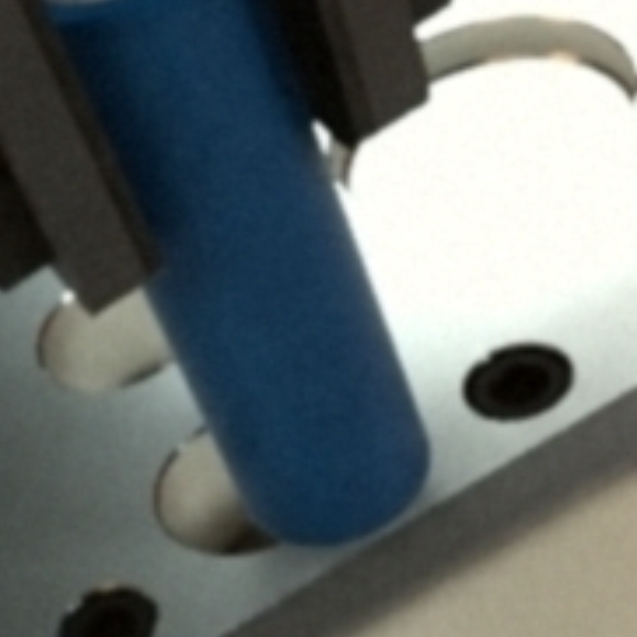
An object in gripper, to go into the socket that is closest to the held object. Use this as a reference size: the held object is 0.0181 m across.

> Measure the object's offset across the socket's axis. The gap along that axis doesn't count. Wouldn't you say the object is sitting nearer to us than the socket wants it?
Yes
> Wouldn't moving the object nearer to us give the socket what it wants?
No
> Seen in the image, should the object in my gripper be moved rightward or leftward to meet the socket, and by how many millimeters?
Leftward, 8 mm
